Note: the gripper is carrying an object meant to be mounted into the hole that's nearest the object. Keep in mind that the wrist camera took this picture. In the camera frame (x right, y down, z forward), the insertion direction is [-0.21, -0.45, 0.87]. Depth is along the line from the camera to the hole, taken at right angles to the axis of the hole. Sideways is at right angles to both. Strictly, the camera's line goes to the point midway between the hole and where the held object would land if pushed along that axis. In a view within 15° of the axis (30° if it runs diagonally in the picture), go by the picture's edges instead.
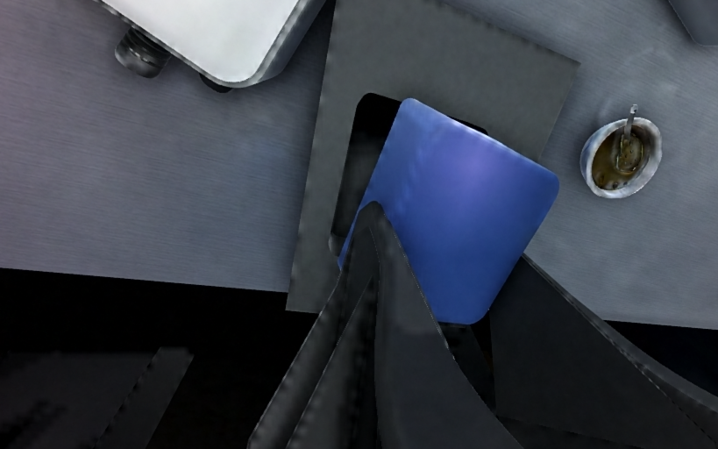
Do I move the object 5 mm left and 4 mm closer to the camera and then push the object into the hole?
No. Tilt the object's tail end 9° left and 7° closer to the camera, pivoting on its leading end. Roll it 9° counterclockwise, as seen from its tail end. Then make that move, and guide it straight in.
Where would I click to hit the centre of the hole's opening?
(407, 194)
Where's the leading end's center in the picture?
(425, 205)
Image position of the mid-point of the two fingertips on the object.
(438, 225)
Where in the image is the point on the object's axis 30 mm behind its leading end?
(456, 238)
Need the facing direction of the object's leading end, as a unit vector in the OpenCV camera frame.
[-0.39, -0.47, 0.79]
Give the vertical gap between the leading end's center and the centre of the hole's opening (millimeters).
11 mm
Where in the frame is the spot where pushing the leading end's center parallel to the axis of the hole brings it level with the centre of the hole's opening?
(420, 196)
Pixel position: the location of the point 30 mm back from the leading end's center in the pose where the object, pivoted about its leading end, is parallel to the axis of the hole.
(442, 236)
